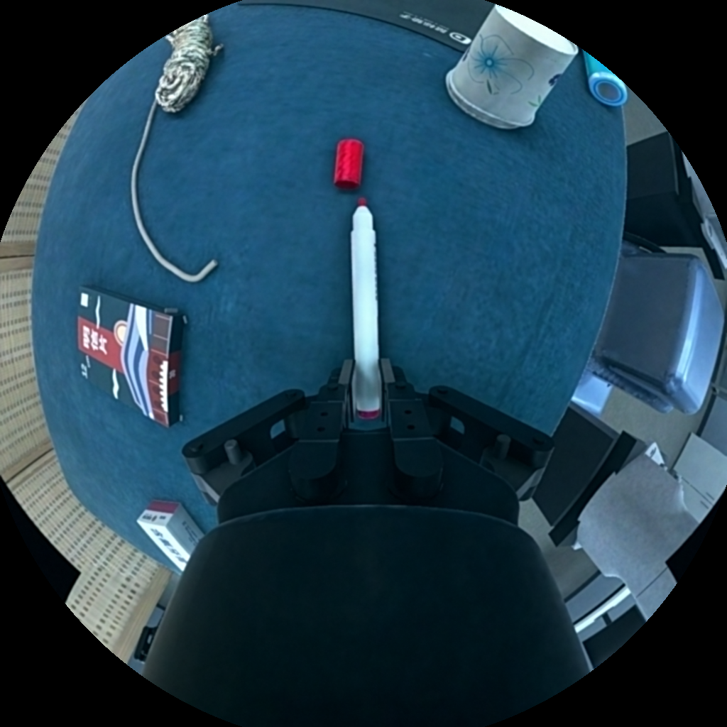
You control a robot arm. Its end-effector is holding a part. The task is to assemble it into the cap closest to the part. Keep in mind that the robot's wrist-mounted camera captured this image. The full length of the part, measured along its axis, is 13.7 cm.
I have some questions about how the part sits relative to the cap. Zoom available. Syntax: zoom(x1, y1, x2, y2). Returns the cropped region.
zoom(300, 150, 400, 250)
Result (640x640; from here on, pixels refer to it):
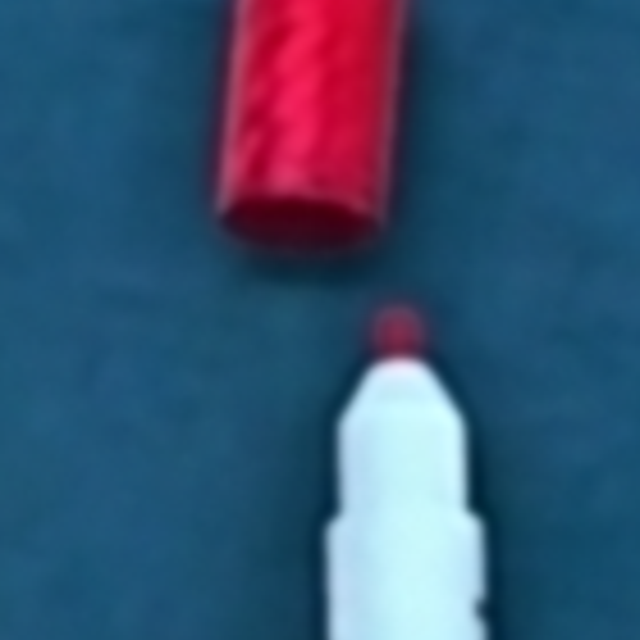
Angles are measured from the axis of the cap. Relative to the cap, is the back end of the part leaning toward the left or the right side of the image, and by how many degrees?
Toward the right side, 4.7 degrees
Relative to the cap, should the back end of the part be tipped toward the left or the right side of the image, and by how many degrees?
Toward the left side, 4.7 degrees
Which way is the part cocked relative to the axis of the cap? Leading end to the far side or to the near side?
far side
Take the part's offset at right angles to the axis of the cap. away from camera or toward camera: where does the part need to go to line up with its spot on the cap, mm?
toward camera, 4 mm
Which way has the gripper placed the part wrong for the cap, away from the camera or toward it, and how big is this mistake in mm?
Away from the camera, 4 mm.
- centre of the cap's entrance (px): (301, 226)
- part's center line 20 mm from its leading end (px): (403, 490)
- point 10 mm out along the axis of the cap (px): (293, 318)
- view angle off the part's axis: 61.9 deg
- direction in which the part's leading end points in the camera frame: [-0.03, -0.99, -0.13]
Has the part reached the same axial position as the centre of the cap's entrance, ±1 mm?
no
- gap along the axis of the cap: 0.7 cm
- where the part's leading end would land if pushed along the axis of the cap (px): (402, 247)
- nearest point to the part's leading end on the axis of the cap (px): (295, 293)
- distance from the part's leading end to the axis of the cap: 1.1 cm
